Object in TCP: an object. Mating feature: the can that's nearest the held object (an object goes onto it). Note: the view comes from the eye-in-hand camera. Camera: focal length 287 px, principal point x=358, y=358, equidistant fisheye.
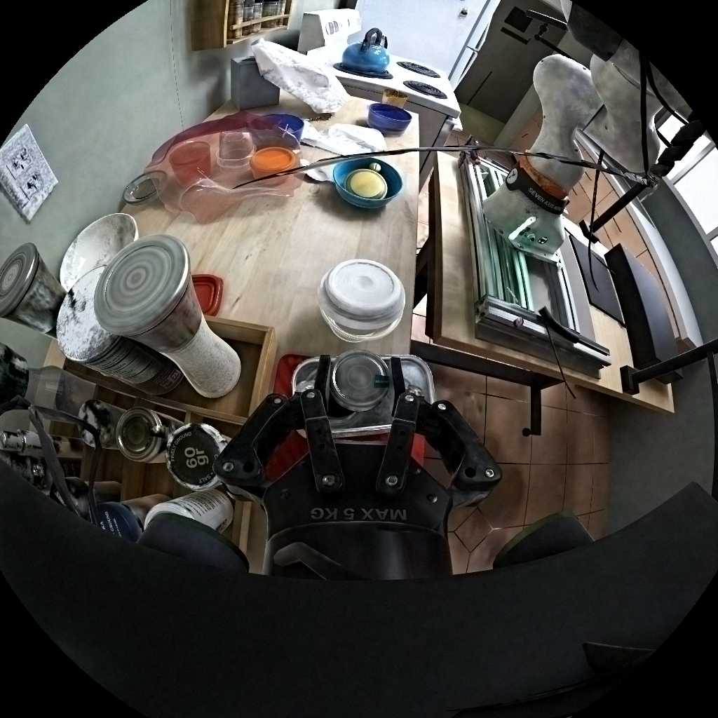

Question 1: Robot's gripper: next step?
Swing the object's upper end 7° right and 7° down in the image, pivoting on its leading end. Move the object 14.5 mm left and 5.5 mm down in the image. Then slide it straight on.
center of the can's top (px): x=337, y=391
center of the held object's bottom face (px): x=358, y=383
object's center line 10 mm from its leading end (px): x=359, y=378
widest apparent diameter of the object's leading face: 59 px
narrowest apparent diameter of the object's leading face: 55 px
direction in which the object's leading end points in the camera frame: [-0.09, 0.43, 0.90]
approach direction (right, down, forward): [-0.21, 0.31, 0.93]
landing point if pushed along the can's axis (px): x=356, y=385
